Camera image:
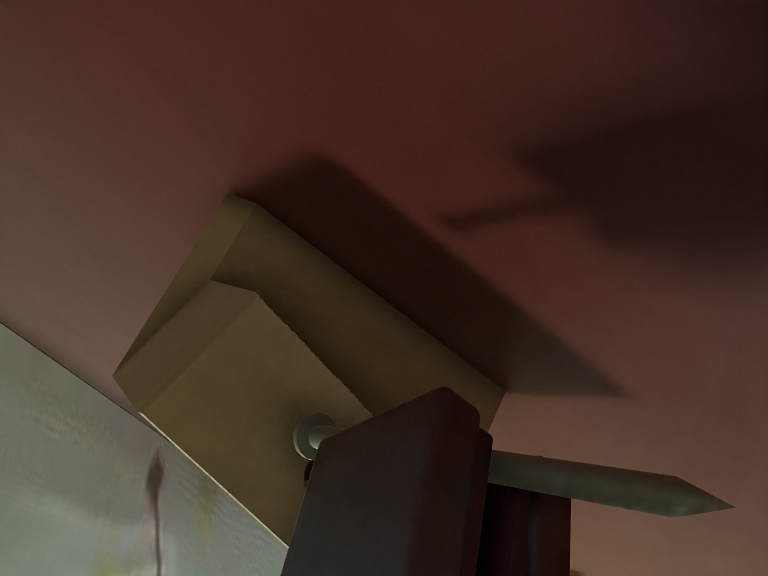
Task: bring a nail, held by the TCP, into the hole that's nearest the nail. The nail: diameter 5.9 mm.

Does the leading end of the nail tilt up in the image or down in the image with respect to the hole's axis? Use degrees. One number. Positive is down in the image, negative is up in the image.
7
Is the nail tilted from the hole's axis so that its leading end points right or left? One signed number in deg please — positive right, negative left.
-9
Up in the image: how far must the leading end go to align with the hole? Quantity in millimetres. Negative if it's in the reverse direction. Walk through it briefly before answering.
Leading end at (314, 436), hole at (335, 475)
Gap along the axis ≈ 5.0 mm
Pushed straight in, it lands at (301, 427)
Its miss has a component of 51.7 px up in the image
Scale that way ≈ 7.34 px/mm
Offset = 51.7 / 7.34 = 7.0 mm
=> -7.0
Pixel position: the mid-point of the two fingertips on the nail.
(442, 462)
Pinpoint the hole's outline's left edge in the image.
(303, 479)
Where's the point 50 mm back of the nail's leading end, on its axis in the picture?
(620, 487)
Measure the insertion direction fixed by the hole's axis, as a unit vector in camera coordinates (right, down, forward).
[-0.41, -0.07, 0.91]
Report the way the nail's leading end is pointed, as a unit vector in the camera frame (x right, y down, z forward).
[-0.54, 0.07, 0.84]
